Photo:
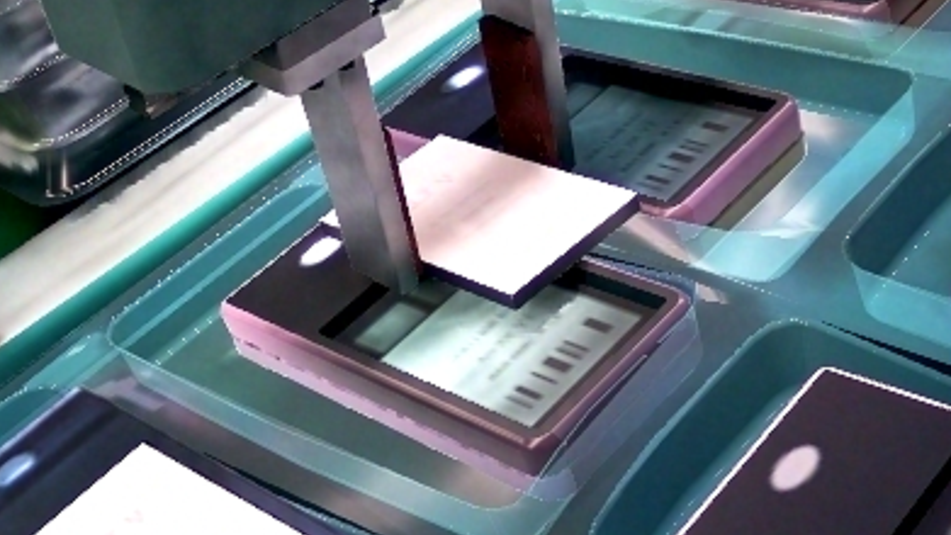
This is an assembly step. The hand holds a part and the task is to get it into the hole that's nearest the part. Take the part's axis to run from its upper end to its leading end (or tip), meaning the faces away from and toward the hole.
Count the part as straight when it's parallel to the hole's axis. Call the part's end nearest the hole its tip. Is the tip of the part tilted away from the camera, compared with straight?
No
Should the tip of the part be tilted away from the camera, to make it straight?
Yes
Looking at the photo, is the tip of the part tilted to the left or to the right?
To the left.
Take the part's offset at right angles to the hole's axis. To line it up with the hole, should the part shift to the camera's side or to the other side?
the camera's side
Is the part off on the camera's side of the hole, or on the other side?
the other side
